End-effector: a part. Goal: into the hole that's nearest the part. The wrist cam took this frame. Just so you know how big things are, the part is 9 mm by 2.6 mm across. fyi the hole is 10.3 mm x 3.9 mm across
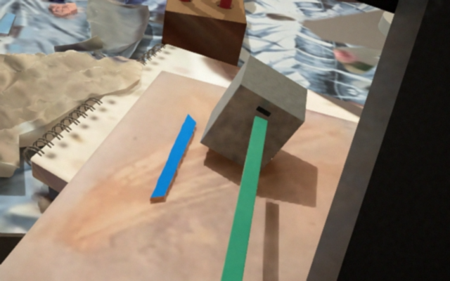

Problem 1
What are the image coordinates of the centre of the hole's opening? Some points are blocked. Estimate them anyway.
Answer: (263, 111)

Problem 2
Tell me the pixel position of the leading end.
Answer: (261, 119)

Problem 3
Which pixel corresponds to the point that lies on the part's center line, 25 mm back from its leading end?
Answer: (258, 135)

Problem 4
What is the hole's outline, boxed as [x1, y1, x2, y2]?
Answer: [255, 105, 271, 117]

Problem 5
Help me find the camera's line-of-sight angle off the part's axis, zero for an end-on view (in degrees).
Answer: 23

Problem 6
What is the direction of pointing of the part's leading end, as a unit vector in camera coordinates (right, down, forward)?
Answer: [0.14, -0.43, 0.89]

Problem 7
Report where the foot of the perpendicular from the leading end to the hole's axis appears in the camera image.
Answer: (262, 116)

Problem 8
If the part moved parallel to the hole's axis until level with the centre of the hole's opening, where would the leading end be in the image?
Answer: (262, 114)

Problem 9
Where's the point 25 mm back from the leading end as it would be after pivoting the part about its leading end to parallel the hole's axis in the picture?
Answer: (255, 141)

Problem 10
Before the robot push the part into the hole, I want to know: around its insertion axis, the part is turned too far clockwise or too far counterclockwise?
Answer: Too far counterclockwise

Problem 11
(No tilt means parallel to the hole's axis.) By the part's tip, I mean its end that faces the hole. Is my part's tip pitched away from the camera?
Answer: Yes.

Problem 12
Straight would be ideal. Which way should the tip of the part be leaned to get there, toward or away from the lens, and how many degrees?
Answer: Toward the lens, 12°

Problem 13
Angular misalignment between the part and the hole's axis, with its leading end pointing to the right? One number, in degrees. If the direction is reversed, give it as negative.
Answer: -1

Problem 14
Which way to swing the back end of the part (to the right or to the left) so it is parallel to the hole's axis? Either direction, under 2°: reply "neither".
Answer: neither

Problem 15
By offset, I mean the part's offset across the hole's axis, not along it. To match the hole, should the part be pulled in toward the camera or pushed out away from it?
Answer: Pulled in

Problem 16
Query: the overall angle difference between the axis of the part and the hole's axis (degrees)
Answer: 12
